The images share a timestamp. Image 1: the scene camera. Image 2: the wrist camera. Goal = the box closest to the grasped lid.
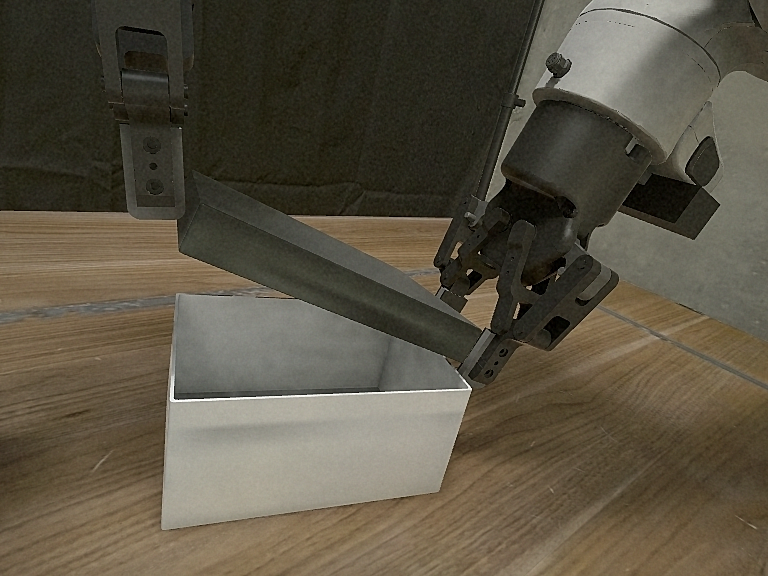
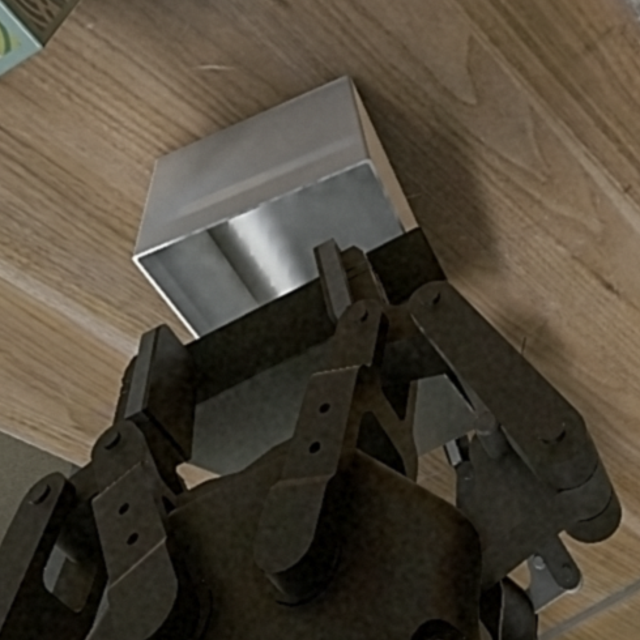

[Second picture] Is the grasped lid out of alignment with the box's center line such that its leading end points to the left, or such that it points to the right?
Left
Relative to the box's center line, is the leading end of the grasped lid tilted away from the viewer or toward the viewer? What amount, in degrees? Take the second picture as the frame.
Toward, 17 deg
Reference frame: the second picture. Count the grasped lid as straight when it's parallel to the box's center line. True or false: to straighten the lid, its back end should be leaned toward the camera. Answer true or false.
true
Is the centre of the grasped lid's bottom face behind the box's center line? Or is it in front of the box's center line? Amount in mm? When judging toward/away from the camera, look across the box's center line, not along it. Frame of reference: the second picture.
In front, 7 mm
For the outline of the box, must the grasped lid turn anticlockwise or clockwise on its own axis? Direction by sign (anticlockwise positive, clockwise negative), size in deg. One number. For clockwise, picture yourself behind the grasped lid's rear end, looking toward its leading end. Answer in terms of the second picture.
-1
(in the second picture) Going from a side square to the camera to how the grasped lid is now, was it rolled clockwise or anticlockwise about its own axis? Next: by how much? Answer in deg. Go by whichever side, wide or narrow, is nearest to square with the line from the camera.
Anticlockwise, 11 deg
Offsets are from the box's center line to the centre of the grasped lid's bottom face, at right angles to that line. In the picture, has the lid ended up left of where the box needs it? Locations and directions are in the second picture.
No
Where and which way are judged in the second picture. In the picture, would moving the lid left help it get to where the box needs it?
Yes
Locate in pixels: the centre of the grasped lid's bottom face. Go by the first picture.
(315, 280)
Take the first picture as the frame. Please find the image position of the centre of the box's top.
(317, 338)
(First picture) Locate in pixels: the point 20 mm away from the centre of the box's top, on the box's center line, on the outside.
(323, 309)
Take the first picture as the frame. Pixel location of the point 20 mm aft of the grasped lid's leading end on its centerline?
(331, 250)
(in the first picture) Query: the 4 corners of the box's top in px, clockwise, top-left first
(175, 292), (401, 302), (473, 390), (169, 402)
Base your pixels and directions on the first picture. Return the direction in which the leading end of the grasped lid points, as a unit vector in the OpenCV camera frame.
[-0.47, 0.87, 0.13]
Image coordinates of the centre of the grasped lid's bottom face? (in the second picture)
(347, 373)
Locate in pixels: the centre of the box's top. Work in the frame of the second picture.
(326, 328)
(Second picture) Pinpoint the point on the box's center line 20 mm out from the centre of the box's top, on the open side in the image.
(329, 361)
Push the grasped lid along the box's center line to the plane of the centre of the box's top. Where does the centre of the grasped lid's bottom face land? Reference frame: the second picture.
(338, 314)
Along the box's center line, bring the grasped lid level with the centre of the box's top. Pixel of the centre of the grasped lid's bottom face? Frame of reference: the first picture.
(306, 331)
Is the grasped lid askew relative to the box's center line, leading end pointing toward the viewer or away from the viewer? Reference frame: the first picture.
Toward
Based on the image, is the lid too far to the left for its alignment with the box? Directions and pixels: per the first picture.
Yes
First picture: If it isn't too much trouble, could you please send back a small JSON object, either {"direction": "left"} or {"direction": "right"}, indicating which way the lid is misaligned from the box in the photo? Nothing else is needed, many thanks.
{"direction": "left"}
